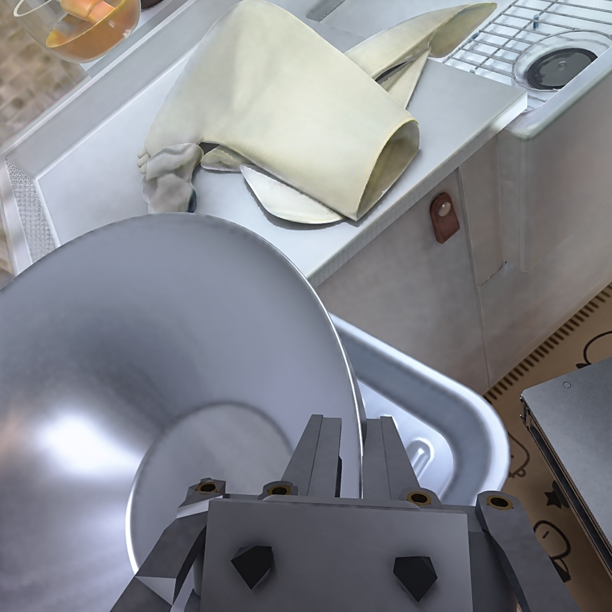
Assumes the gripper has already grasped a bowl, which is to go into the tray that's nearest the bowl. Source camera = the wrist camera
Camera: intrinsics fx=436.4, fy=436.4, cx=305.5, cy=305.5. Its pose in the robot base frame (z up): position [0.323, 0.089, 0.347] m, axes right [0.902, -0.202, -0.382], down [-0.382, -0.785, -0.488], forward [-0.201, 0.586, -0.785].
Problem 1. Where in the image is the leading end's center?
[211, 498]
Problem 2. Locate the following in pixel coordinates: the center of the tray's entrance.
[202, 460]
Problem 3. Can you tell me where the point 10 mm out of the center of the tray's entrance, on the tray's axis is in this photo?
[194, 457]
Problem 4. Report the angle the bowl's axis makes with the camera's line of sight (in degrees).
33 deg
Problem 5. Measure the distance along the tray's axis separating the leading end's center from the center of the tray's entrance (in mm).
9.8 mm
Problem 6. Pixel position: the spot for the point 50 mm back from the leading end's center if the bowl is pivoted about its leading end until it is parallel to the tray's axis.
[164, 486]
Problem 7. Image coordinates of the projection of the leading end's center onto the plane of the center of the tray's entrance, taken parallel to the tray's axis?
[219, 500]
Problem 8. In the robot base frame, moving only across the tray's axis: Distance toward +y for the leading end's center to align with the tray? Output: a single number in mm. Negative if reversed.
31.8
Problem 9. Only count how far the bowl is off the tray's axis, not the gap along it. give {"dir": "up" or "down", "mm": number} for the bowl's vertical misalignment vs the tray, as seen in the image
{"dir": "down", "mm": 21.8}
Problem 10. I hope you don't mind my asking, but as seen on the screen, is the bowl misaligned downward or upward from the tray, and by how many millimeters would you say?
Downward, 21.8 mm
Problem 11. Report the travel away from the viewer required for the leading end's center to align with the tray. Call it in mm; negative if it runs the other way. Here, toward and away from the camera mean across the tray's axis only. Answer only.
25.8
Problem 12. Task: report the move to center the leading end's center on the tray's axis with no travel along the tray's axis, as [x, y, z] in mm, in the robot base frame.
[-11.5, 31.8, 0.0]
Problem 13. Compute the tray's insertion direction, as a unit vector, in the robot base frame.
[0.00, 0.00, -1.00]
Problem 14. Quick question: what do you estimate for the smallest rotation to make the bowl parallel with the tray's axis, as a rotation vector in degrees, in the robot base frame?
[-3, 0, 0]
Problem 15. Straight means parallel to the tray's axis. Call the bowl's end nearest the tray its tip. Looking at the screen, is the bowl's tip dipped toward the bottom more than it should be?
No
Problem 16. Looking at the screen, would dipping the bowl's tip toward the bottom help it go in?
Yes
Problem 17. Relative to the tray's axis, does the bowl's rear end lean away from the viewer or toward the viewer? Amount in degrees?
toward, 2 deg
